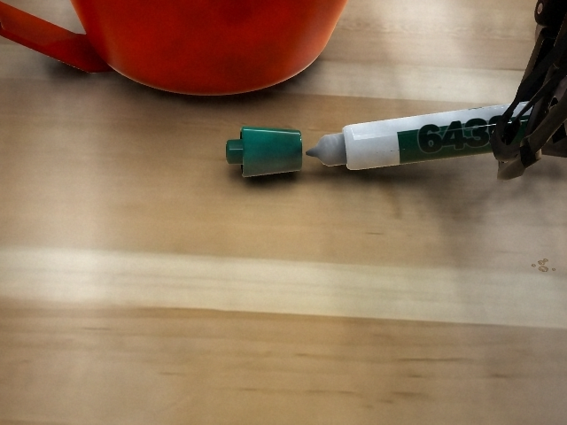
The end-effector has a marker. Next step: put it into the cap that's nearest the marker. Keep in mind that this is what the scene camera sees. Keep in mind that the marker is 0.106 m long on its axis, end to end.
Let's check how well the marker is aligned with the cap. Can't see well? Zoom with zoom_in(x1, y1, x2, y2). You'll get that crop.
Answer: zoom_in(270, 60, 420, 210)
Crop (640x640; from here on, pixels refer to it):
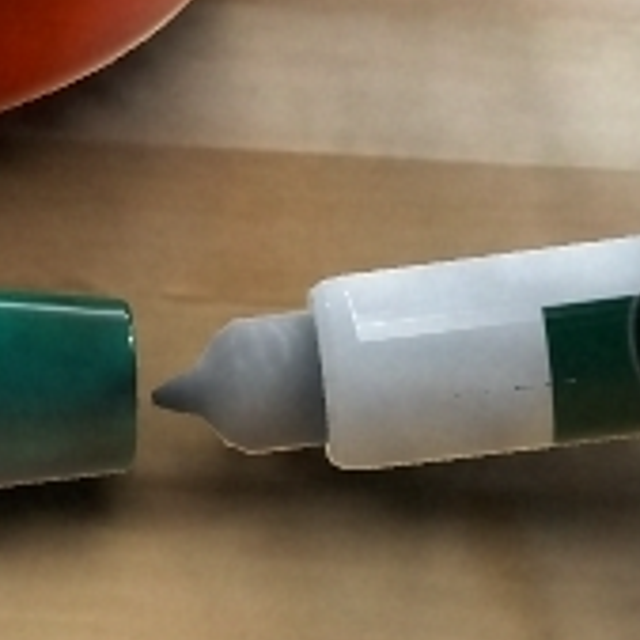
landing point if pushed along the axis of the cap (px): (126, 399)
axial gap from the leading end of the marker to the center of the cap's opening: 2.3 mm
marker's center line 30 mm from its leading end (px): (487, 355)
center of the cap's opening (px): (128, 384)
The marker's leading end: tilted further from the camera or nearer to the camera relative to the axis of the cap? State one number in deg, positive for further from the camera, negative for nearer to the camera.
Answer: +6
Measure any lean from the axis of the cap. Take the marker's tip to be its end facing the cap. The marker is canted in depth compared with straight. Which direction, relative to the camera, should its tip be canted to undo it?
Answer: Toward the camera
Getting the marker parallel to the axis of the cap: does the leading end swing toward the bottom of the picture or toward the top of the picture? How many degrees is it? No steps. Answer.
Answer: up, 6 deg
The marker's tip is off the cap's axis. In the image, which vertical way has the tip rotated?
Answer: Down
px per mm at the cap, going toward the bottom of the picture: 11.3
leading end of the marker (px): (152, 398)
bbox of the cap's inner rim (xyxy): [119, 306, 137, 463]
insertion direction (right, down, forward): [-0.99, 0.03, -0.09]
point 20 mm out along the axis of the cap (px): (351, 378)
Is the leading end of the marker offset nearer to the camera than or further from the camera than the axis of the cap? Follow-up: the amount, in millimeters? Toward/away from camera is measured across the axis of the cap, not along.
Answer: Can't tell exactly from this view: probably between 9.0 mm nearer and 4.0 mm further. I'd look again from closer, or from another side.
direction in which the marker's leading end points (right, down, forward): [-0.99, 0.13, 0.01]
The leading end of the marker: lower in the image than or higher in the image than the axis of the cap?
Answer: lower
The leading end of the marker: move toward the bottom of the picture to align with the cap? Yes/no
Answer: no
